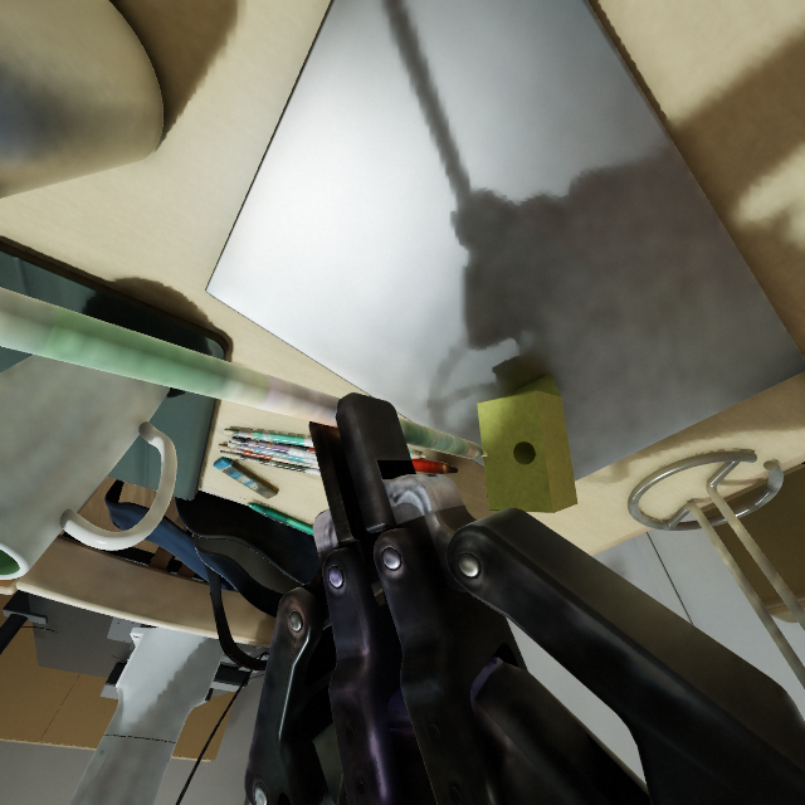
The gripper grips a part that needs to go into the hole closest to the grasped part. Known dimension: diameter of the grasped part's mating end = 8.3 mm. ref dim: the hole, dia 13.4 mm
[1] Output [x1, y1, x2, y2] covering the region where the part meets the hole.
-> [450, 390, 580, 520]
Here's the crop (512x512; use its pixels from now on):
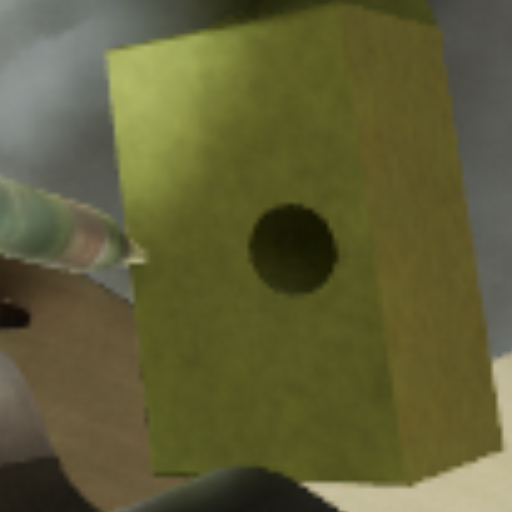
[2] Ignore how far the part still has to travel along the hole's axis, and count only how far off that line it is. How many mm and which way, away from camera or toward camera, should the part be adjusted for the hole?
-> 5.2 mm toward the camera.
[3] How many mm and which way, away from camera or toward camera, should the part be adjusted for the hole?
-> 5.2 mm toward the camera.
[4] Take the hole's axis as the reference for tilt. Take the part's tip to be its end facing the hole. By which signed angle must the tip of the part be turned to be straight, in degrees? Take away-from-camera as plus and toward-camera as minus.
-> -7°
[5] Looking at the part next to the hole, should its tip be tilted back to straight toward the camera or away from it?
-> Its tip should be tilted back toward the camera.
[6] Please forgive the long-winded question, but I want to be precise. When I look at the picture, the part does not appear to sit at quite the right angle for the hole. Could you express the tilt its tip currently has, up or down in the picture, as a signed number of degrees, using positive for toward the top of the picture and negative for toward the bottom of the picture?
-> -8°
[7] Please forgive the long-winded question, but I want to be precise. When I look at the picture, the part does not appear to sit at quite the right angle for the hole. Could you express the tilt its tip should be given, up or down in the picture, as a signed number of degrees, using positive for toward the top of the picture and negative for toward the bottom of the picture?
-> +8°
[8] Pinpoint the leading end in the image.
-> [143, 256]
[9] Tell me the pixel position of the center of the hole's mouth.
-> [291, 249]
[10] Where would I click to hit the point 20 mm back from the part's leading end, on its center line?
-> [75, 237]
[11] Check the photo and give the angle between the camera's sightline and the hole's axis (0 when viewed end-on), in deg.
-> 24 degrees
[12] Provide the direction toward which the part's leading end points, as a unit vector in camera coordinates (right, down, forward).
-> [0.60, 0.23, 0.77]
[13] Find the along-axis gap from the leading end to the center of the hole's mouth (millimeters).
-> 34.2 mm
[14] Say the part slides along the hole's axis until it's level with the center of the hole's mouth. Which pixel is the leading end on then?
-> [258, 250]
